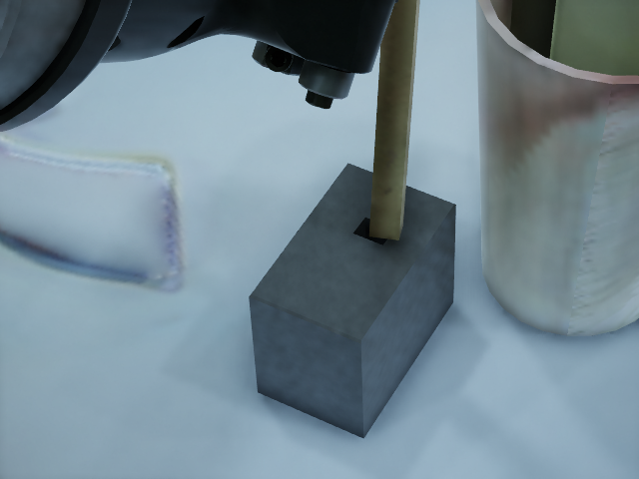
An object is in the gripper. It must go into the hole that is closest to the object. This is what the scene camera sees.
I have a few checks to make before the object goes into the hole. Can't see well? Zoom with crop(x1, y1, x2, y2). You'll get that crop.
crop(320, 140, 450, 270)
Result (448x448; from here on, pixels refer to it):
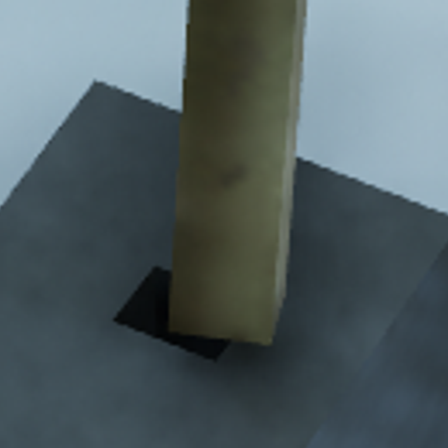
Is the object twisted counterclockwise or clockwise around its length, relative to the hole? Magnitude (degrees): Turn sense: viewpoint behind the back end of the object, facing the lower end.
Counterclockwise, 19°
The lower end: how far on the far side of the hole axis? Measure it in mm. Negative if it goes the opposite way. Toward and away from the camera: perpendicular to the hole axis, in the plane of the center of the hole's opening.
-2.0
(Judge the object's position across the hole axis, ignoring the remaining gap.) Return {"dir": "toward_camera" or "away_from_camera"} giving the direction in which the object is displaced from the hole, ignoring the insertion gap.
{"dir": "toward_camera"}
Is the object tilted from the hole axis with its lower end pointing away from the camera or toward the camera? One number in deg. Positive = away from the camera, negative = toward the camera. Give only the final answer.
-4
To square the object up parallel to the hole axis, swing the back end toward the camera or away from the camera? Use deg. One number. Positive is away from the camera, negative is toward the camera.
-4
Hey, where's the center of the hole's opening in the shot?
(185, 313)
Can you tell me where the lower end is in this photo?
(226, 314)
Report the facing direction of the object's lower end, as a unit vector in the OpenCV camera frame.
[-0.02, 0.70, 0.71]
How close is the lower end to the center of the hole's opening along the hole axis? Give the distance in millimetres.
2.1 mm
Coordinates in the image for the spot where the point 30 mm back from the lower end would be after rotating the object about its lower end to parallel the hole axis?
(223, 65)
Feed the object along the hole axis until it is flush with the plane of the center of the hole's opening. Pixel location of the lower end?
(226, 331)
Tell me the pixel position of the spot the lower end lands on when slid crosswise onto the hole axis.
(184, 296)
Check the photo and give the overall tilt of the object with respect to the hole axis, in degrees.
5°
